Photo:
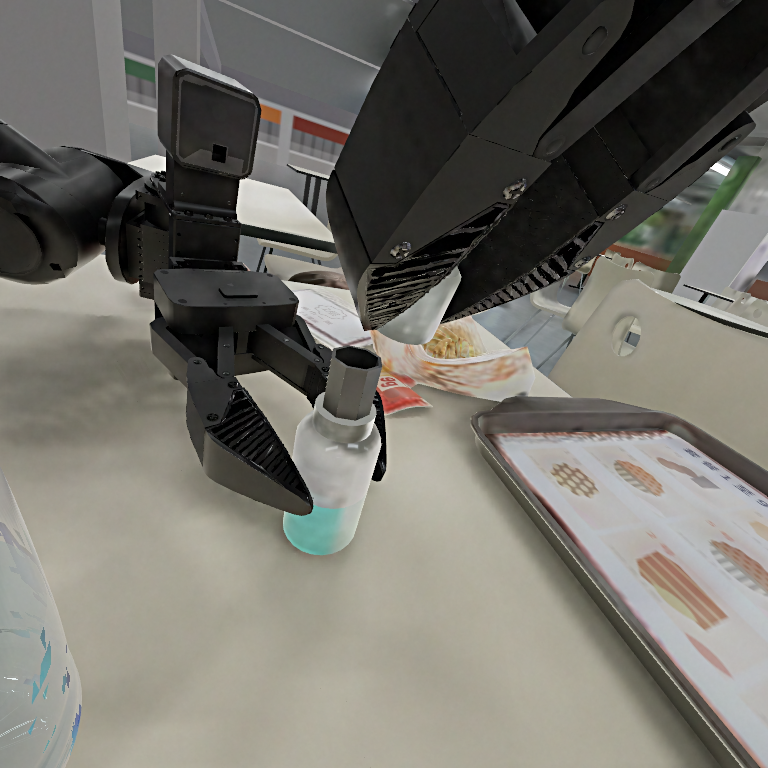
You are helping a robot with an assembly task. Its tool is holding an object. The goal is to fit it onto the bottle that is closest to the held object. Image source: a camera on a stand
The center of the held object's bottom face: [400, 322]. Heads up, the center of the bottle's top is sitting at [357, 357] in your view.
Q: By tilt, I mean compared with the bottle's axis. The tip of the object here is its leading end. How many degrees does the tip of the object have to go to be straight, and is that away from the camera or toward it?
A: 11°, toward the camera
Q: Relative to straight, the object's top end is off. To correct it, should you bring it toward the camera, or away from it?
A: away
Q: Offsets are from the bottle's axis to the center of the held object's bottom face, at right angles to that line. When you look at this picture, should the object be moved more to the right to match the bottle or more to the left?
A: left
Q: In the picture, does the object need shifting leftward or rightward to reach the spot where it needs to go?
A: It needs shifting leftward.
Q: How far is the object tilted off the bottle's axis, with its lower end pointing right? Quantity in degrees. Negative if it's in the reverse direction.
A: -5
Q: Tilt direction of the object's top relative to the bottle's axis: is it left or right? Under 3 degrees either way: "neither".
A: right
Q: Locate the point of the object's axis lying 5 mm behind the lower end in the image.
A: [405, 311]
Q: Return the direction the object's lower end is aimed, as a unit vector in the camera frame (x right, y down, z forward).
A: [-0.30, 0.71, 0.64]
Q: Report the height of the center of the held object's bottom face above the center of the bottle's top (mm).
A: 17.9
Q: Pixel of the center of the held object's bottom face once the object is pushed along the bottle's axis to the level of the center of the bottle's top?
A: [389, 362]
